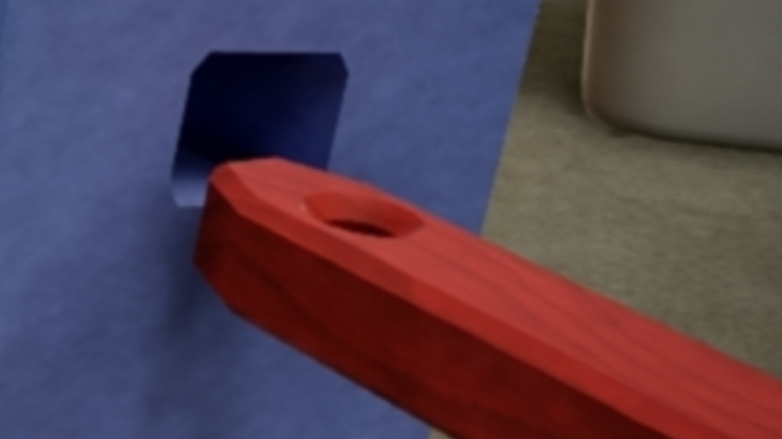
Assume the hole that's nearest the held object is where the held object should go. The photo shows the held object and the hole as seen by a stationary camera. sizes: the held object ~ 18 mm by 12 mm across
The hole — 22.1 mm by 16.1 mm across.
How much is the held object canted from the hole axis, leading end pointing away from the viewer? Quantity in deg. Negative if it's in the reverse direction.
-1
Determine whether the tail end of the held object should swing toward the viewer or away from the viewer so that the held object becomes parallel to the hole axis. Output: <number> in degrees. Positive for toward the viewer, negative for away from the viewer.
1
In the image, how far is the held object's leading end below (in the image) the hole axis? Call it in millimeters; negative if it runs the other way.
9
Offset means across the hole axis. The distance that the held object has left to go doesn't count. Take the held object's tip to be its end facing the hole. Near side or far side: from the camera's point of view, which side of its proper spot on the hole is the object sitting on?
Near side
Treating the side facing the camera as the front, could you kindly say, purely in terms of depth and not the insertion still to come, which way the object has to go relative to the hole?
Toward the back
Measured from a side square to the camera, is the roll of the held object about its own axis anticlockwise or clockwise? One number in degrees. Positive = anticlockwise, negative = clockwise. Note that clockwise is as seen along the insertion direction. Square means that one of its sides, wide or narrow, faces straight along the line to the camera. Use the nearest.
25
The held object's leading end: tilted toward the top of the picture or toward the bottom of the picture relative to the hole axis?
up
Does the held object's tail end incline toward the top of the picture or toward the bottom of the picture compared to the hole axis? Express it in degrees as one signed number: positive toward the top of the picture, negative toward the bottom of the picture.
-2
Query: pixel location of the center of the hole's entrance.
x=260, y=129
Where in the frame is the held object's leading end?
x=229, y=211
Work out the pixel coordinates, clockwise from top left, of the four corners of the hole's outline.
x=196, y=51, x=353, y=52, x=319, y=201, x=164, y=207
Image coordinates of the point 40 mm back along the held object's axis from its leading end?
x=536, y=371
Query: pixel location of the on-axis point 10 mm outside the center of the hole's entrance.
x=329, y=157
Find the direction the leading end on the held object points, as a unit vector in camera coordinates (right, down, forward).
[-0.54, -0.40, 0.74]
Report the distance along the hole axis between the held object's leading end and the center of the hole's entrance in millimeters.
3 mm
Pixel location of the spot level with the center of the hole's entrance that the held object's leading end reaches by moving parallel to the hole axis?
x=207, y=201
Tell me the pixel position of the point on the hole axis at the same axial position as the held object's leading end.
x=282, y=138
